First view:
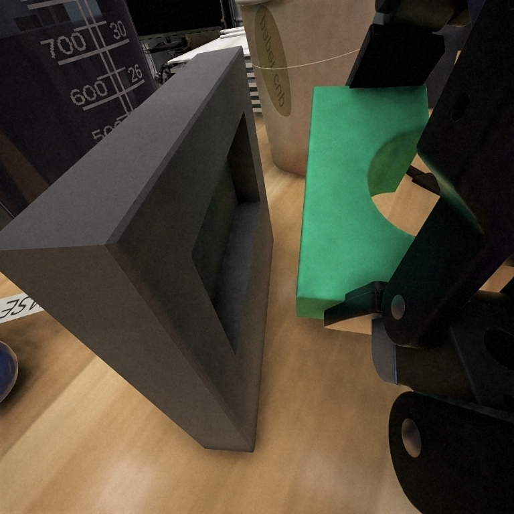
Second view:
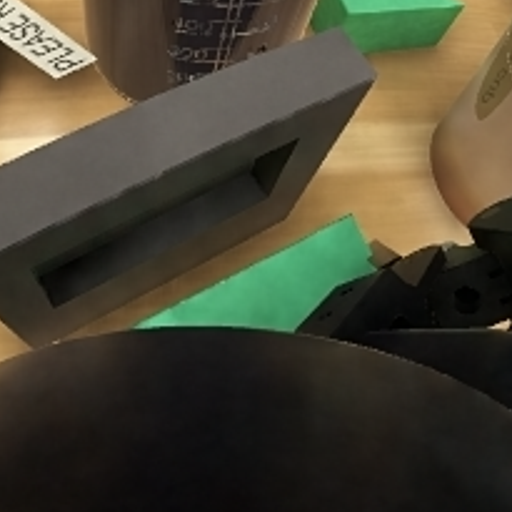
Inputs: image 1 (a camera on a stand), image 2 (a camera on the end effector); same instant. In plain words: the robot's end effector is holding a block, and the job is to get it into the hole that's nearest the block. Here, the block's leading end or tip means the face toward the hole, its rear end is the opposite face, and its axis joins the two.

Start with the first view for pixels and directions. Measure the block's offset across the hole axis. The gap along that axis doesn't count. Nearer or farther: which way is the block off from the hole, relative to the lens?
Farther

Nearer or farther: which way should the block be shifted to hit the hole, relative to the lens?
Nearer

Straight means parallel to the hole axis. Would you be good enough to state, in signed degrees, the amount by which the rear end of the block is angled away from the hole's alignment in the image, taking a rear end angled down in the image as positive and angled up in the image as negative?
+7°

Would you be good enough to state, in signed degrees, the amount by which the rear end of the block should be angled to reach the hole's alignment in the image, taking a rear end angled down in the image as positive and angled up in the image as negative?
-7°

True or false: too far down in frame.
False
